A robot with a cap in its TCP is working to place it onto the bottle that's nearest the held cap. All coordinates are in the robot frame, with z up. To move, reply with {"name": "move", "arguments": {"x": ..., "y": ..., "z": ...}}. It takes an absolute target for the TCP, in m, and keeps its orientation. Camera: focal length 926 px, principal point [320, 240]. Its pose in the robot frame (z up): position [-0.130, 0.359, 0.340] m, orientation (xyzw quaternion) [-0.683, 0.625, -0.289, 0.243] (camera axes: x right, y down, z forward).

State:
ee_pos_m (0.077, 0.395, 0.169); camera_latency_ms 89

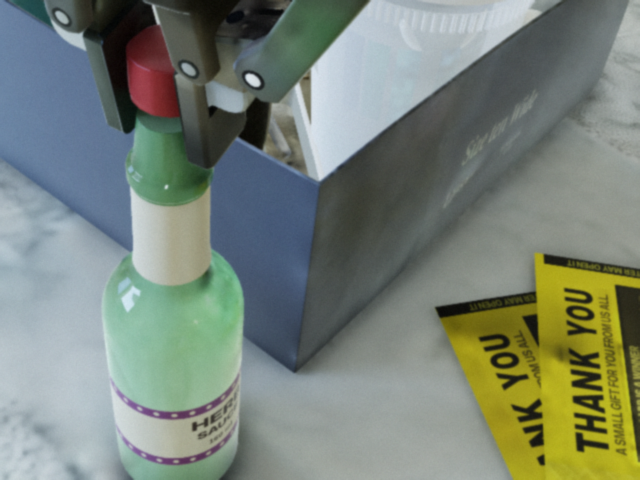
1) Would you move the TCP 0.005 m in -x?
{"name": "move", "arguments": {"x": 0.072, "y": 0.395, "z": 0.169}}

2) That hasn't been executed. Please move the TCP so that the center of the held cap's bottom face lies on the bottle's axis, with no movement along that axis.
{"name": "move", "arguments": {"x": 0.075, "y": 0.396, "z": 0.169}}
